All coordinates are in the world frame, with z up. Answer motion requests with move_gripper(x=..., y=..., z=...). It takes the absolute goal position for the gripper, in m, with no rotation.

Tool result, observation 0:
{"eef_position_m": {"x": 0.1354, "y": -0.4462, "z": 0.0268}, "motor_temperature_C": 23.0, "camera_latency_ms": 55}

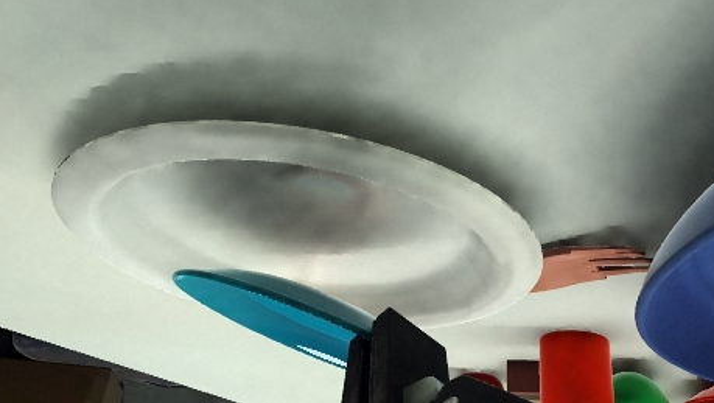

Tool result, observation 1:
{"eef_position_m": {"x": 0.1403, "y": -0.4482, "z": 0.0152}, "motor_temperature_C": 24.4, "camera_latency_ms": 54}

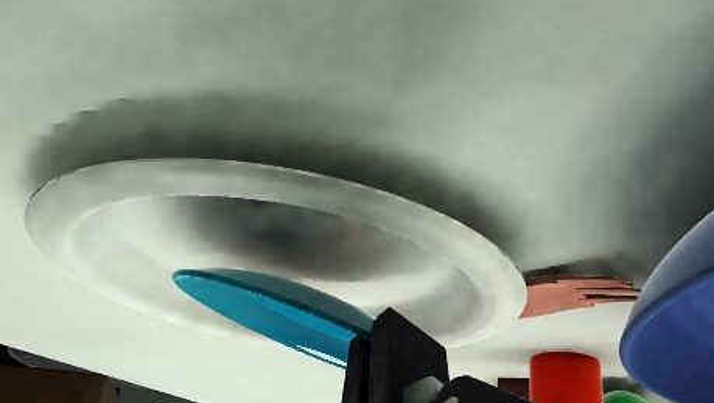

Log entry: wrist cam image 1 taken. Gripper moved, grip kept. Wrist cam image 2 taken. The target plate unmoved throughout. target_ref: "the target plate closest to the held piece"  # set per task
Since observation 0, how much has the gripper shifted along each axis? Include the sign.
{"x": 0.0049, "y": -0.0020, "z": -0.0116}
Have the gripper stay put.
move_gripper(x=0.1403, y=-0.4482, z=0.0152)
